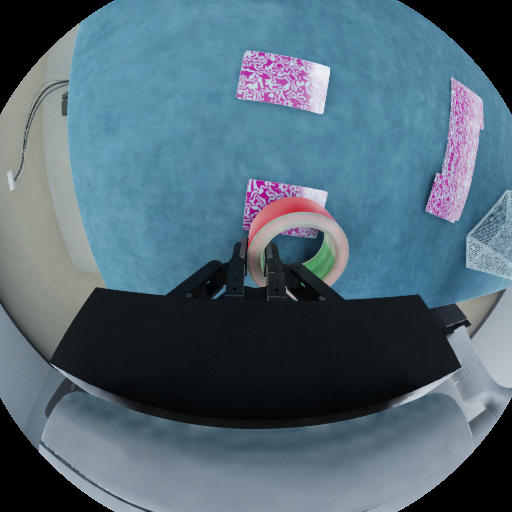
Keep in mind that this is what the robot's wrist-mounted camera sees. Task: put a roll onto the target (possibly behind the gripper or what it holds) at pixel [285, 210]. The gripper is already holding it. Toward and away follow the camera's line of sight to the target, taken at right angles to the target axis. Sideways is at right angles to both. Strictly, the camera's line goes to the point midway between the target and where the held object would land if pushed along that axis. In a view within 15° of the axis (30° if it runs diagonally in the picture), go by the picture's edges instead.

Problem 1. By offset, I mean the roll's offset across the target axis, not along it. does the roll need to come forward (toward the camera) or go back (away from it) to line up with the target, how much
forward, 33 mm

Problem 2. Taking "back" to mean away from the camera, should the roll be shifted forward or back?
forward
